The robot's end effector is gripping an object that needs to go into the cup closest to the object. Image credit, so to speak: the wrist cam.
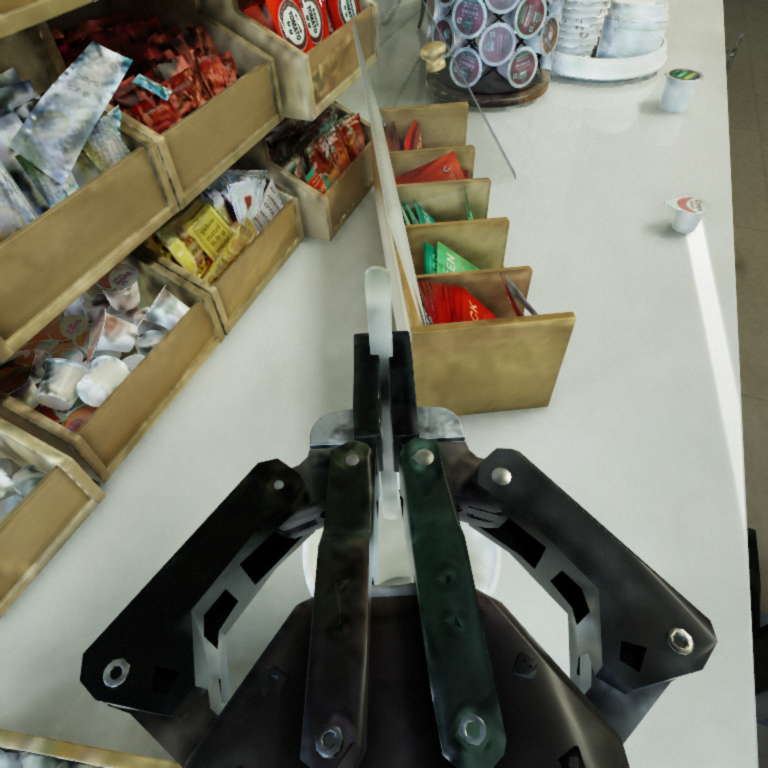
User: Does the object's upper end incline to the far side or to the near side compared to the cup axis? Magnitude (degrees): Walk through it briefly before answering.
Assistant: If it were straight, the object would be seen about 26° from end-on
It's seen about 25° from end-on
Its upper end leans 26 - 25 = 1° to the near side, so its bottom points to the far side
Answer: Near side, 1°
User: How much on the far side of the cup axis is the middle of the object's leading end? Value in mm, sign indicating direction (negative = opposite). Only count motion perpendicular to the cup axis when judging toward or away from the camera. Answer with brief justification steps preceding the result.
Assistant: Bottom at (391, 518), cup at (401, 542)
Gap along the axis ≈ 2.7 mm
Pushed straight in, it lands at (391, 521)
Its miss has a component of 22.1 px to the far side
Scale that way ≈ 2.11 px/mm
Offset = 22.1 / 2.11 = 10.5 mm
Answer: +10.5
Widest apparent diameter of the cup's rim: 187 px
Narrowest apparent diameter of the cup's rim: 179 px
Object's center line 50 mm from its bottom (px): (387, 460)
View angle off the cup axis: 24°
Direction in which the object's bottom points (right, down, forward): [0.04, 0.63, 0.77]
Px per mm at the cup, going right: 2.3
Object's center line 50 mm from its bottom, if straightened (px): (387, 457)
